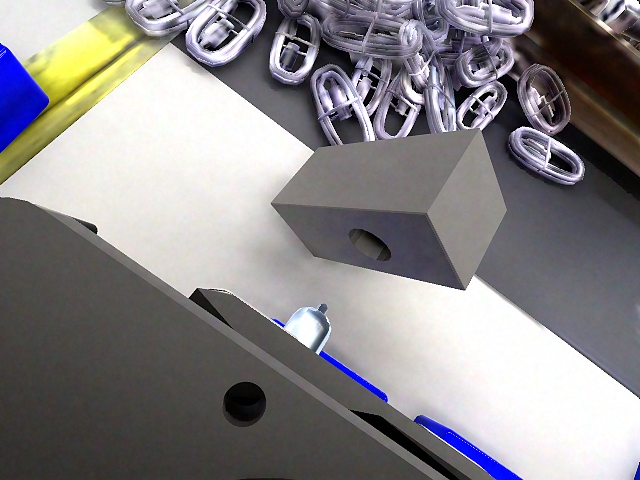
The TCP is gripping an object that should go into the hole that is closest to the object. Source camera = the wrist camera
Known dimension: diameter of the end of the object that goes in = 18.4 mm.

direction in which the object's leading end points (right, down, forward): [0.52, -0.69, 0.50]
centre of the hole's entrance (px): (369, 245)
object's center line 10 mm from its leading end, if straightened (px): (312, 323)
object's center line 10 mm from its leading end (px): (313, 322)
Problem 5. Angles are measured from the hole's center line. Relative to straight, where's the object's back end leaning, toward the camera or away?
It's leaning toward the camera.
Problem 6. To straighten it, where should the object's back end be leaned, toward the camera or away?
It should be leaned away from the camera.
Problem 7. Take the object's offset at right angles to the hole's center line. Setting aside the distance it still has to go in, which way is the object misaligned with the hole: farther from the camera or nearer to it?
Nearer
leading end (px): (325, 304)
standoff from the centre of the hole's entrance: 37.9 mm
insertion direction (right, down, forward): [0.56, -0.74, 0.37]
